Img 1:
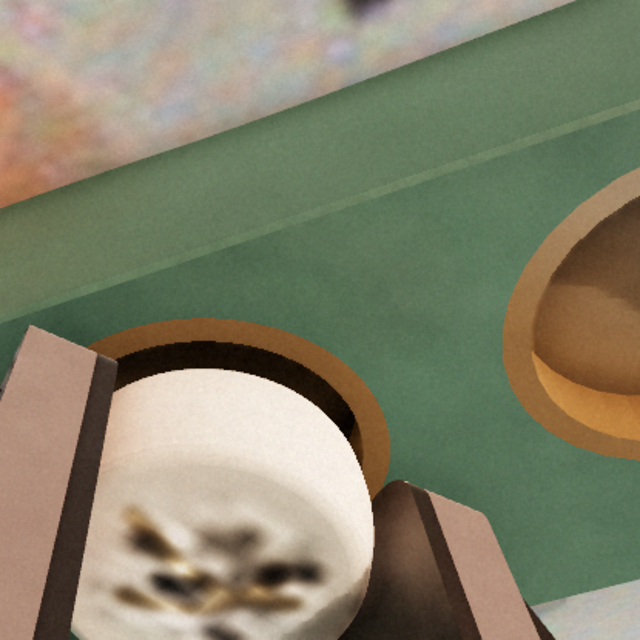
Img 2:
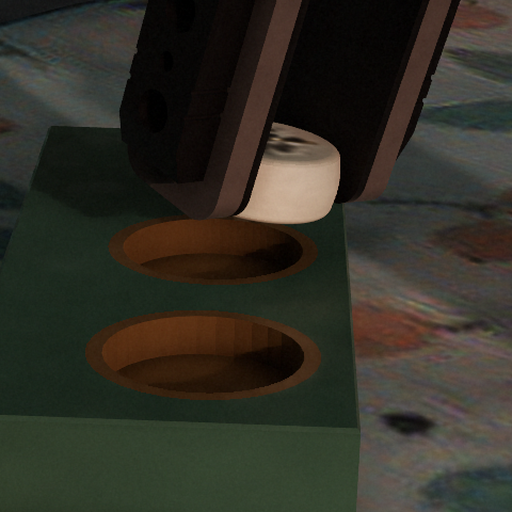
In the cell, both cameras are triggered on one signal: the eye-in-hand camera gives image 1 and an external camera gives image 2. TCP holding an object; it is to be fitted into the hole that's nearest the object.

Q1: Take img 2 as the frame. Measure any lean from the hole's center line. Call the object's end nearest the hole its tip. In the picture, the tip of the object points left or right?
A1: left
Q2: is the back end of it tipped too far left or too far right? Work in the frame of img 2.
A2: right
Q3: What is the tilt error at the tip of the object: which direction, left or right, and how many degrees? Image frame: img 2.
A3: Left, 7.7°
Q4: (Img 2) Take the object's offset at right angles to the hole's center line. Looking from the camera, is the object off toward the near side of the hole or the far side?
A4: Near side
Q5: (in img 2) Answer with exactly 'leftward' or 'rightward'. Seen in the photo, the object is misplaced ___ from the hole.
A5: rightward
